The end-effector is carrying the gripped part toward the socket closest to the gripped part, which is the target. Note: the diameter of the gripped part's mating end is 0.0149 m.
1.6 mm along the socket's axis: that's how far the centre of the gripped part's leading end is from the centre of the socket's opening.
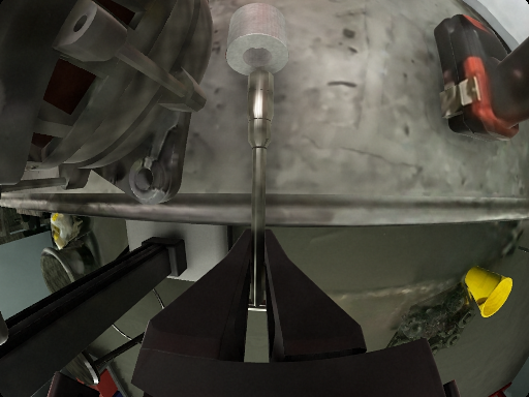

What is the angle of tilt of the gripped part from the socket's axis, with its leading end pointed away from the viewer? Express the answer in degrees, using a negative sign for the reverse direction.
-8
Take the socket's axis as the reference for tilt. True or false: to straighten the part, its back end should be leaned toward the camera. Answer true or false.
true
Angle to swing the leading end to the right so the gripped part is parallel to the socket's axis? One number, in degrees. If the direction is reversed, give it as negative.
-1
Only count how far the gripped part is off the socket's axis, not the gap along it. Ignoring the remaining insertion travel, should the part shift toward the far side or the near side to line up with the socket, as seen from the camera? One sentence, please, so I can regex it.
It should shift toward the near side.
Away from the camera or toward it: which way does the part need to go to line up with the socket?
toward
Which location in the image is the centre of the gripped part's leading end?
[260, 76]
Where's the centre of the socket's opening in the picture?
[257, 57]
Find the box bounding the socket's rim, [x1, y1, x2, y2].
[242, 46, 271, 66]
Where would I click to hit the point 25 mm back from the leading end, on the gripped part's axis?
[260, 113]
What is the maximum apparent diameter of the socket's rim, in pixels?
30
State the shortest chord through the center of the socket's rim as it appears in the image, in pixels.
20
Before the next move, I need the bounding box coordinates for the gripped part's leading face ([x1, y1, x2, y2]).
[248, 69, 273, 82]
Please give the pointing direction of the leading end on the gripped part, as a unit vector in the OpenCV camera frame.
[0.01, -1.00, 0.03]
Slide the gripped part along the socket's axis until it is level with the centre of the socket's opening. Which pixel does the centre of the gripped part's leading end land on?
[260, 74]
